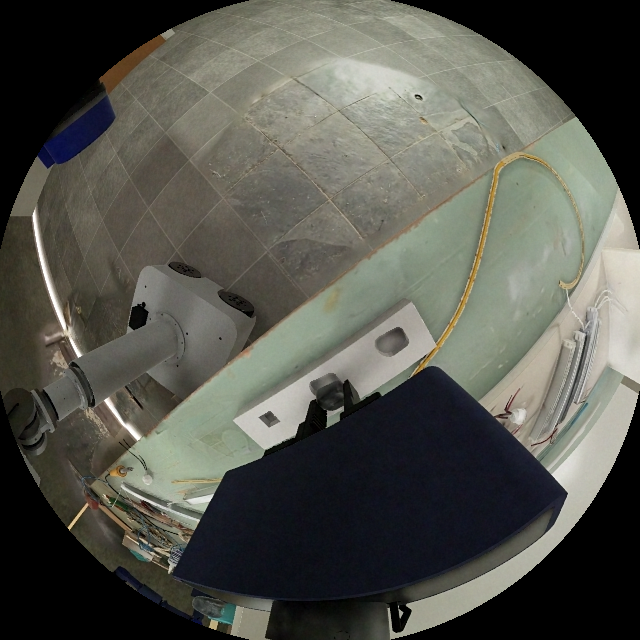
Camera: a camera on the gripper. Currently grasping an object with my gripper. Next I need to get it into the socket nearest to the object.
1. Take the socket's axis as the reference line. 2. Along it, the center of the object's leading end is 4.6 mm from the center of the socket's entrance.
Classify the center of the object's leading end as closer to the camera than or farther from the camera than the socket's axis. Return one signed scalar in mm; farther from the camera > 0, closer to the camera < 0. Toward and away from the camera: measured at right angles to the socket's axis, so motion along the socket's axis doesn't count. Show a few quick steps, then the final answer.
Leading end at (331, 391), socket at (325, 386)
Gap along the axis ≈ 4.6 mm
Pushed straight in, it lands at (331, 388)
Its miss has a component of 2.4 px farther from the camera
Scale that way ≈ 0.95 px/mm
Offset = 2.4 / 0.95 = 2.5 mm
So: 2.5

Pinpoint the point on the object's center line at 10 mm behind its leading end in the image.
(332, 398)

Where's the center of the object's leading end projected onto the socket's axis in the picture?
(325, 389)

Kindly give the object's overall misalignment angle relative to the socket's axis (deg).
8
